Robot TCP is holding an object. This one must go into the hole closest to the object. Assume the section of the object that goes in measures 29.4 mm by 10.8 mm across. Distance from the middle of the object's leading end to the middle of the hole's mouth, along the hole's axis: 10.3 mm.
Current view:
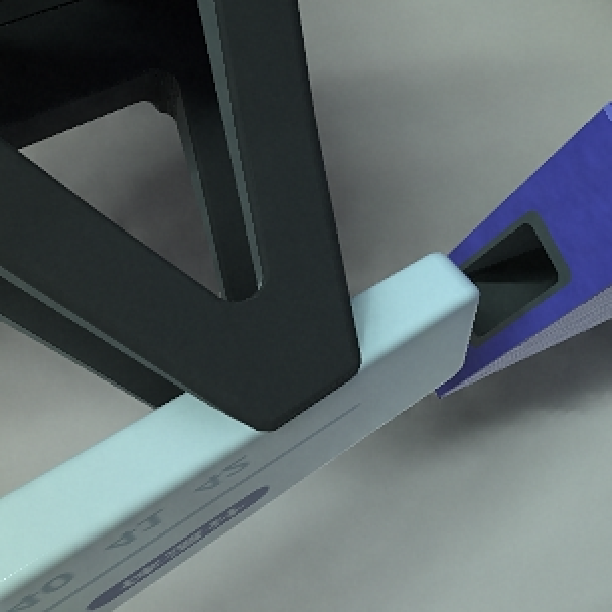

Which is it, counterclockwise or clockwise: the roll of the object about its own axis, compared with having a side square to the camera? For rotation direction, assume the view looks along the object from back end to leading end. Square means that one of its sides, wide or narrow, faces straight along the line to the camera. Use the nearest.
Counterclockwise
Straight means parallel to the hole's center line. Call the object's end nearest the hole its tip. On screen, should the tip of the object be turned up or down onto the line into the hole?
down
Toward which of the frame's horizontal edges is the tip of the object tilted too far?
Toward the top edge
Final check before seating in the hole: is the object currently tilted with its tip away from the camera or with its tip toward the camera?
It is tilted with its tip 7° toward the camera.
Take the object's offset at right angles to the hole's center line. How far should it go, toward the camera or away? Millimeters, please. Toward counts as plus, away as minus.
-1 mm
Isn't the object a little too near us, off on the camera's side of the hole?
Yes
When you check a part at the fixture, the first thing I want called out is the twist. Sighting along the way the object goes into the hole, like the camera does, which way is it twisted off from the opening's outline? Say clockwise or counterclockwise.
counterclockwise
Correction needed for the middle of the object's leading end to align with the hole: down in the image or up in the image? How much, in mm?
2 mm up
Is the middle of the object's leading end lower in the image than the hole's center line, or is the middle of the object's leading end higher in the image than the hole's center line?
Lower
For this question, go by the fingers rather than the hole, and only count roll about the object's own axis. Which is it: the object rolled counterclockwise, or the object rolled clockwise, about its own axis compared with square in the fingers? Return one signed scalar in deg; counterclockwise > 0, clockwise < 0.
19
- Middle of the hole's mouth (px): [500, 280]
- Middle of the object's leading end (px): [455, 308]
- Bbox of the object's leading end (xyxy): [428, 250, 487, 364]
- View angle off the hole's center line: 57 degrees
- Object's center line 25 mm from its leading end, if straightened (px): [304, 367]
